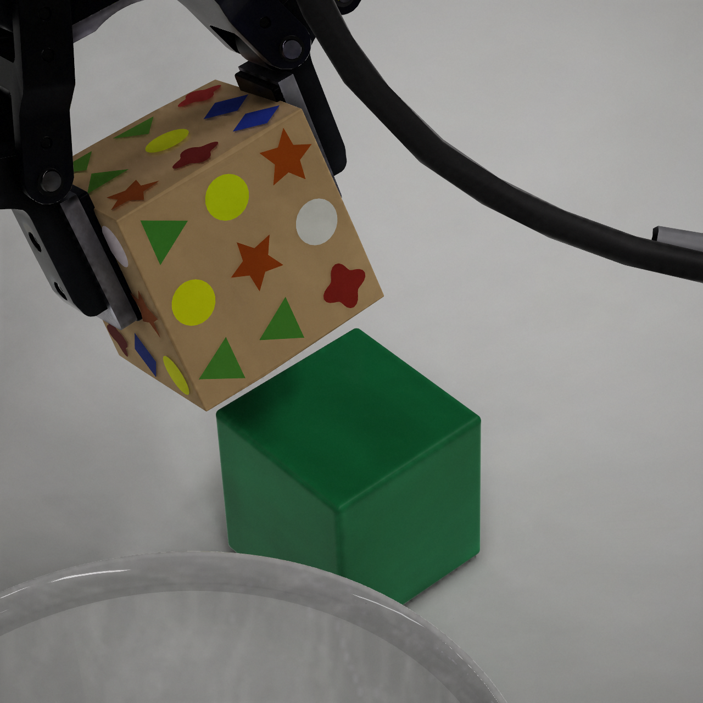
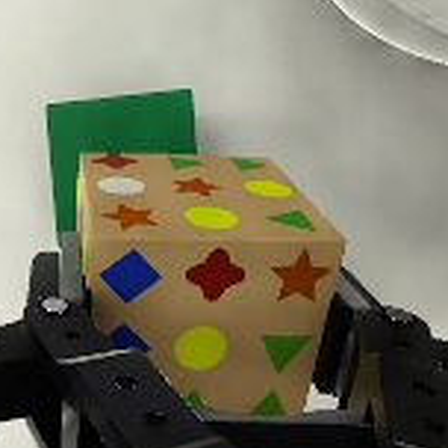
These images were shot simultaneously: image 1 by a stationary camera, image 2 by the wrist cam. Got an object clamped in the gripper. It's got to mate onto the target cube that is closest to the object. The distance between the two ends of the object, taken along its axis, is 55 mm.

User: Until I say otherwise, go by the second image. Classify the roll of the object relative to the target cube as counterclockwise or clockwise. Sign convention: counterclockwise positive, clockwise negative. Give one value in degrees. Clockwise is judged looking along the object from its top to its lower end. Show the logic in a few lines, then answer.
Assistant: Across its lower end, its midline runs from [76, 236] to [254, 240]
Matched to the target cube, that would run from [77, 248] to [255, 228]
So it's rolled about 9° clockwise
Final answer: -9

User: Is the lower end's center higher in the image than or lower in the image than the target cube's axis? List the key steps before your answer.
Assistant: Lower end at [165, 238], target cube at [123, 170]
Gap along the axis ≈ 19.7 mm
Pushed straight on, it lands at [164, 235]
Its miss has a component of 64.8 px down in the image
Scale that way ≈ 3.06 px/mm
Offset = 64.8 / 3.06 = 21.2 mm
Final answer: Lower

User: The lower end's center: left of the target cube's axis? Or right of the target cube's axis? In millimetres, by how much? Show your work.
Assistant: Lower end at [165, 238], target cube at [123, 170]
Gap along the axis ≈ 19.7 mm
Pushed straight on, it lands at [164, 235]
Its miss has a component of 41.2 px right
Scale that way ≈ 3.05 px/mm
Offset = 41.2 / 3.05 = 13.5 mm
Final answer: Right, 13.5 mm

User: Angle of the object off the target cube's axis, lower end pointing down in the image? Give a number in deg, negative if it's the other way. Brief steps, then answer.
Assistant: Lower end at [165, 238]
50 mm back along its center line: [198, 334]
If it were straight, that would be at [171, 251]
The difference has a component of 85.6 px down in the image
At about 4.46 px/mm, that's 85.6 / 4.46 = 19.2 mm
Its top leans asin(19.2 / 50) = 23° that way, so its lower end points up in the image
Final answer: -23

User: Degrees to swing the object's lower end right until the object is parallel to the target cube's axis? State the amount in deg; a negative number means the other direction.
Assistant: 7

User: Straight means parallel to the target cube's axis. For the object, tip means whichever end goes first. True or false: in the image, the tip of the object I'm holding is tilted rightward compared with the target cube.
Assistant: False
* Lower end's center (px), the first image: [251, 333]
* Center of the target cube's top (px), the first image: [347, 413]
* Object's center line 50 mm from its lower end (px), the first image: [173, 161]
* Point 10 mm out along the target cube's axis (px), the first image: [346, 384]
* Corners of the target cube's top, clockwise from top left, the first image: [211, 410], [356, 323], [484, 416], [337, 511]
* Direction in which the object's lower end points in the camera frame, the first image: [0.36, 0.83, 0.43]
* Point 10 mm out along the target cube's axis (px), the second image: [122, 168]
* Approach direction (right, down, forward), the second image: [0.12, -0.08, 0.99]
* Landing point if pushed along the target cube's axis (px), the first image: [256, 390]

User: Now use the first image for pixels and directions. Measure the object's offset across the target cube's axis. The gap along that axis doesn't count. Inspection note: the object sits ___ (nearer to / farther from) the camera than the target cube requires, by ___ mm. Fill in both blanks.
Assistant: Farther from, 10.5 mm

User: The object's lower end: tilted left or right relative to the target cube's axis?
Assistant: Right

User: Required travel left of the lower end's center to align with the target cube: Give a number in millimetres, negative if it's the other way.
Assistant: -22.8

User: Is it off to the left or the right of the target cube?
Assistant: left
